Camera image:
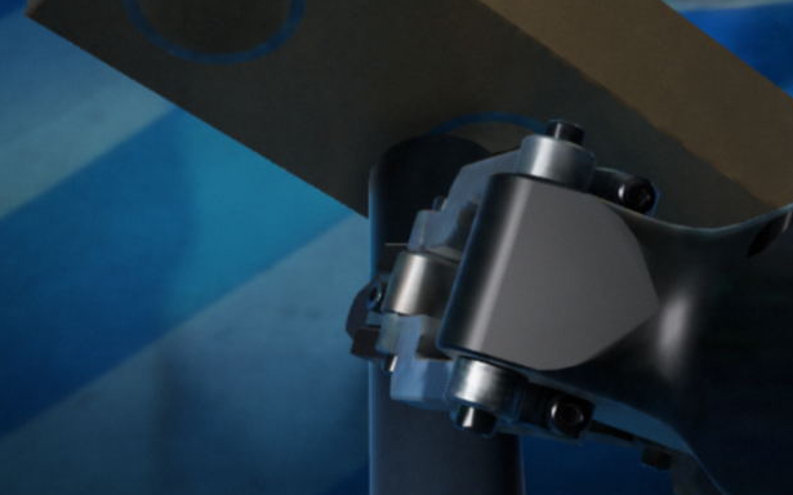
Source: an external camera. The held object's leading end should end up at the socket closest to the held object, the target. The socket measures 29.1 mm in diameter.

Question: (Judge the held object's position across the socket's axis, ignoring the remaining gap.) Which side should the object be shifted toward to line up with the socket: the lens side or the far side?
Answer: the far side
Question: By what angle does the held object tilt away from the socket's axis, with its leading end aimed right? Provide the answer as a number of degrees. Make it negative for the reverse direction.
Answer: -1
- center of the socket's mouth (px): (489,171)
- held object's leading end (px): (436,182)
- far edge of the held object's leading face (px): (438,228)
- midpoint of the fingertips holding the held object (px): (413,333)
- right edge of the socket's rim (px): (559,169)
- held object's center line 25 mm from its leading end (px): (439,275)
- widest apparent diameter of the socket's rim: 139 px
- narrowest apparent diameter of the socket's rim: 96 px
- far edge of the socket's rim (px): (490,219)
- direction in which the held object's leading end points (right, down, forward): [-0.02, -0.74, 0.68]
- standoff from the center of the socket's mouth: 15.4 mm
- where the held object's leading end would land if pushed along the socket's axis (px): (434,128)
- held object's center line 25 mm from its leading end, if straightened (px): (437,276)
